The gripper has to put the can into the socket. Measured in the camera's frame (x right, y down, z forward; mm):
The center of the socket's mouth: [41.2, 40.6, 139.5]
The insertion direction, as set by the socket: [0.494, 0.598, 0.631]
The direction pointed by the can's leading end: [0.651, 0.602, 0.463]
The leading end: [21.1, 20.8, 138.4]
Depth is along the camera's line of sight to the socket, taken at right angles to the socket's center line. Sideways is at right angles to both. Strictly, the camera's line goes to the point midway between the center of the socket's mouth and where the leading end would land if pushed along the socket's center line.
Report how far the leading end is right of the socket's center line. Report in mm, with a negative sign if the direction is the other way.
-4
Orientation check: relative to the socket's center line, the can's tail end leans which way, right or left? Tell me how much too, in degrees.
7.5 deg left
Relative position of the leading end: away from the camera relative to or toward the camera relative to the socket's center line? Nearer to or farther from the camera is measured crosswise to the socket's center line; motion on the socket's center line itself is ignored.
away
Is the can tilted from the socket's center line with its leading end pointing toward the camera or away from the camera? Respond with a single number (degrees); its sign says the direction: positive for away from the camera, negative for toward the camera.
-10.9
